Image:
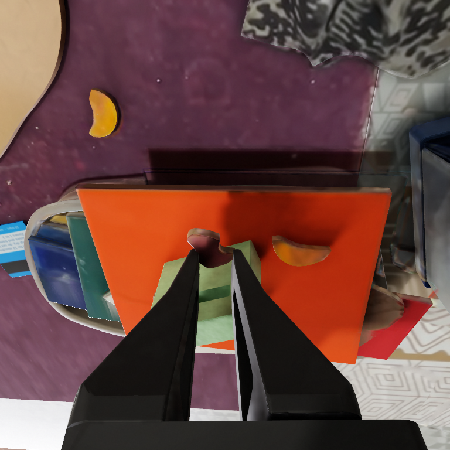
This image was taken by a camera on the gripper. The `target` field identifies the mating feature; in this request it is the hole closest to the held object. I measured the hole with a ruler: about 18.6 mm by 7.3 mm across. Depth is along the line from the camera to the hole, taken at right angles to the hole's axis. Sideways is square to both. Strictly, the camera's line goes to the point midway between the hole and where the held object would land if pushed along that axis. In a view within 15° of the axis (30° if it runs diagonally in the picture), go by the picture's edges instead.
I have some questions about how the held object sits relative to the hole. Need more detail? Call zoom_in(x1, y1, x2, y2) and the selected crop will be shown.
zoom_in(180, 180, 340, 340)
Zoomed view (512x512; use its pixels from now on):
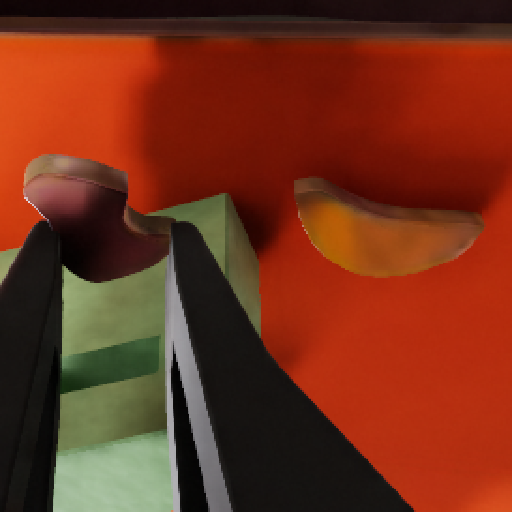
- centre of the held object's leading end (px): (136, 263)
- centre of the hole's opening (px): (100, 366)
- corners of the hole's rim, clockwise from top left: (46, 361), (161, 334), (158, 372), (38, 399)
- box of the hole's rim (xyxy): [38, 334, 161, 399]
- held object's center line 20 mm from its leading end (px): (51, 170)
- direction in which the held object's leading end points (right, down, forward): [0.49, 0.61, 0.63]
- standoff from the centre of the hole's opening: 20.8 mm
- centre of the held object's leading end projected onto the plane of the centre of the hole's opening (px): (192, 369)
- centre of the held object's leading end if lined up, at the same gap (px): (40, 265)
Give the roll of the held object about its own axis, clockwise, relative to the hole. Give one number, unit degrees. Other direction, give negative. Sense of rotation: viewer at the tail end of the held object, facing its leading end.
-1
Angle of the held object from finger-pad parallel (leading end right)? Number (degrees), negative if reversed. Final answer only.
31
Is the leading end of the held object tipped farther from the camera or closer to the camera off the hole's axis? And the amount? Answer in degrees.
farther, 6 degrees
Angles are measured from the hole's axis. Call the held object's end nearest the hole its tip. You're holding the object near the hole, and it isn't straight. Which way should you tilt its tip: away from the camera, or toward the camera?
toward
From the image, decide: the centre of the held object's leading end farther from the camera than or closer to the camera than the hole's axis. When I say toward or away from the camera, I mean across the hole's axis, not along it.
closer
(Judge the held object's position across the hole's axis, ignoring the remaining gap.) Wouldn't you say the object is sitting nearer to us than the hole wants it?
Yes
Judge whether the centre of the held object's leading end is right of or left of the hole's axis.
right
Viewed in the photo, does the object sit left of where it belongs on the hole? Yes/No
No
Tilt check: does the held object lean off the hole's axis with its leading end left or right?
right
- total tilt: 13 degrees
